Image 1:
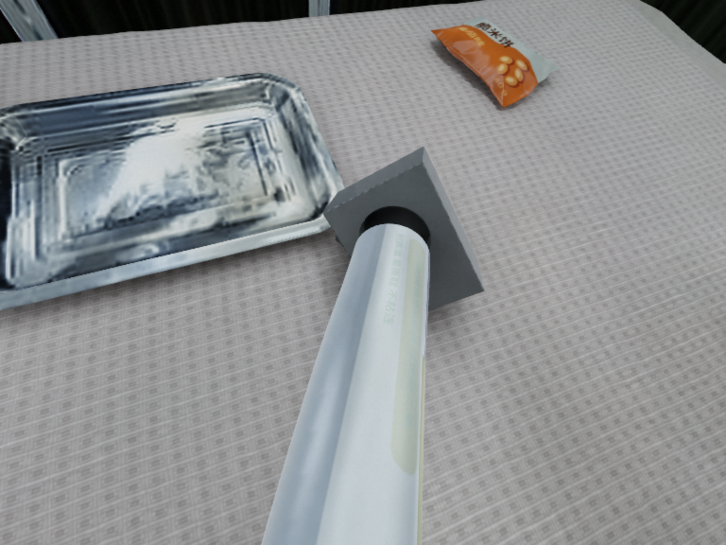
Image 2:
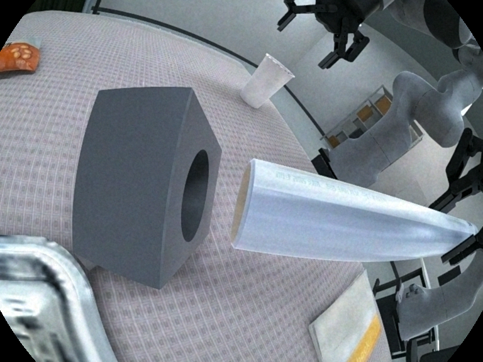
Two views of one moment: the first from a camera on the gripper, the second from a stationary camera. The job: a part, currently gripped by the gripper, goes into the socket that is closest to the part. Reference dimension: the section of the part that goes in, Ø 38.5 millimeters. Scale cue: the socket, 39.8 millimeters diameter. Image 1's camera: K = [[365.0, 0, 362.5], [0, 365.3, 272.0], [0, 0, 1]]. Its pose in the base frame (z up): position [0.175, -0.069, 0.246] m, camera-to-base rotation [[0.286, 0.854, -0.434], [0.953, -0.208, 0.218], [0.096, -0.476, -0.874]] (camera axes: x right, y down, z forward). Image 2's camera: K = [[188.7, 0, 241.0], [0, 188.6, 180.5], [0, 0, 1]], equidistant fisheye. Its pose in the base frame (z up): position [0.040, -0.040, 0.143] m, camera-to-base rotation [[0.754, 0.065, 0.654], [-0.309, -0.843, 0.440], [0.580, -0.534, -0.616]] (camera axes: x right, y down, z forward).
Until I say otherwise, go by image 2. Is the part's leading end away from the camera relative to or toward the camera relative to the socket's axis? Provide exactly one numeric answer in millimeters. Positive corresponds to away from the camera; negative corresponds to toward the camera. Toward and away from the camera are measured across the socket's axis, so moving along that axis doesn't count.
0.1

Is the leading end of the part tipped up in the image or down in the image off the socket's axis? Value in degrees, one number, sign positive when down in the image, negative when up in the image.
-2

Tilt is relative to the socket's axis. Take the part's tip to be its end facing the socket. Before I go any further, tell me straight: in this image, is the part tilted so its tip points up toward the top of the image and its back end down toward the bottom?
Yes

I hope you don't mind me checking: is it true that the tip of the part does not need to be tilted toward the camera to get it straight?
Yes

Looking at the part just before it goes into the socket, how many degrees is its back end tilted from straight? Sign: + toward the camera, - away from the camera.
-7°
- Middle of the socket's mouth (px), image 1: (394, 240)
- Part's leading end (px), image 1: (391, 255)
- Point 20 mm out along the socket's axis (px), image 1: (390, 257)
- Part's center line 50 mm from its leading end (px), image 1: (380, 324)
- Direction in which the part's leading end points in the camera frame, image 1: [0.15, -0.59, 0.79]
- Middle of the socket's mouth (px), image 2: (197, 195)
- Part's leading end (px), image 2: (239, 202)
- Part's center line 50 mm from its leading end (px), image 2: (338, 220)
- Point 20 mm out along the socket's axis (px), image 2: (243, 203)
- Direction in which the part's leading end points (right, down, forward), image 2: [-0.97, -0.21, -0.09]
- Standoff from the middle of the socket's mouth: 17.9 mm
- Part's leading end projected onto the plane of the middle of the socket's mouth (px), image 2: (197, 195)
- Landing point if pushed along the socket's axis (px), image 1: (394, 240)
